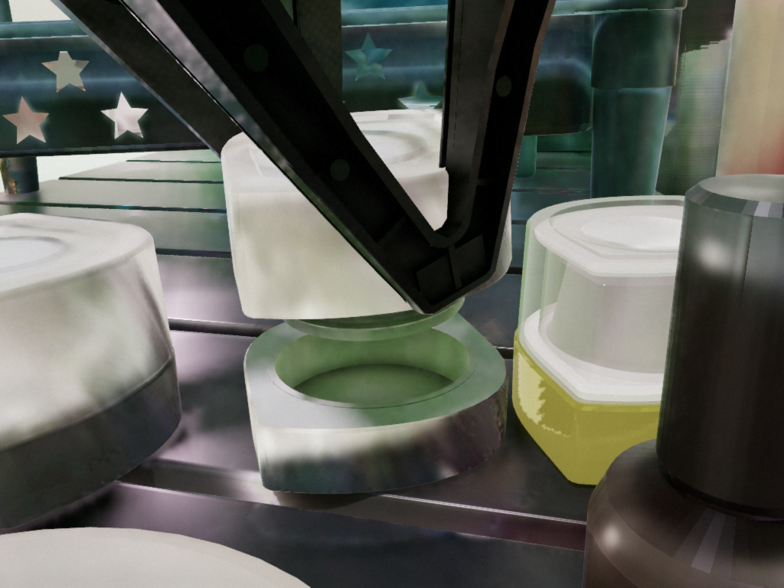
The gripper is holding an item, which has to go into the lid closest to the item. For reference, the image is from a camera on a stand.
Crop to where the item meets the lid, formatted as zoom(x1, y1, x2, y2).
zoom(200, 90, 560, 450)
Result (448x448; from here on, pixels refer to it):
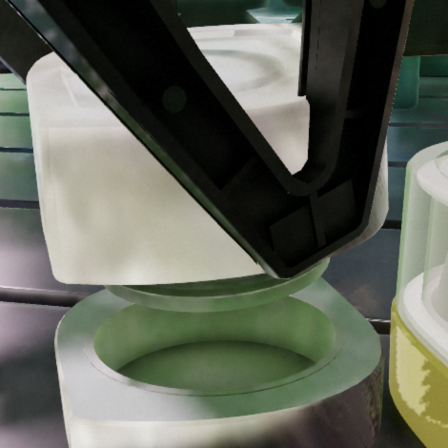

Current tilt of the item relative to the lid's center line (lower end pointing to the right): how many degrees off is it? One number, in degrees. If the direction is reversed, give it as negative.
2

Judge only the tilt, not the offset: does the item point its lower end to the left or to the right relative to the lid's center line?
right

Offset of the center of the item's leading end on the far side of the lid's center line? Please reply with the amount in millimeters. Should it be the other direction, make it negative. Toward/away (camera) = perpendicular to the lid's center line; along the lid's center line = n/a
-0.3

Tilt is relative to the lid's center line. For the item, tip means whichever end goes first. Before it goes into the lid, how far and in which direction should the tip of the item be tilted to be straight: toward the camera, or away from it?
5° toward the camera

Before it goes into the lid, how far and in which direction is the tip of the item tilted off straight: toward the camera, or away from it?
5° away from the camera
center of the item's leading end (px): (213, 256)
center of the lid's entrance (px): (214, 331)
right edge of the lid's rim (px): (335, 326)
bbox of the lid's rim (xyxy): [95, 286, 335, 388]
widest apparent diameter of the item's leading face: 233 px
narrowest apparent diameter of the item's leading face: 99 px
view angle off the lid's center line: 66°
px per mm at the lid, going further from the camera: 2.6
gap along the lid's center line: 12.6 mm
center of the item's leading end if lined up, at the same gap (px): (211, 256)
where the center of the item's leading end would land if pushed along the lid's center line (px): (216, 331)
